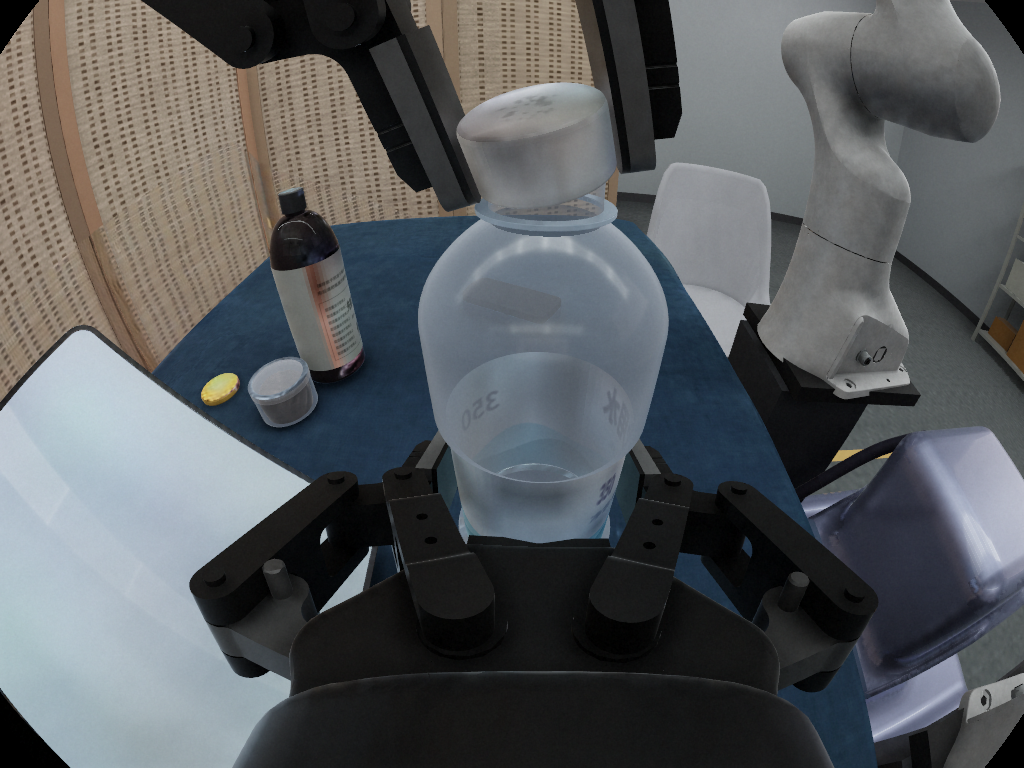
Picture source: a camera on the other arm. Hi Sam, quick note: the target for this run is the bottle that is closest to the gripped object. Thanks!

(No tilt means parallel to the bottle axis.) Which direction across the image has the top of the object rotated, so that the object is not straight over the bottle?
Left

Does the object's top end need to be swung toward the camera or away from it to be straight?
The top end needs to be swung away from the camera.
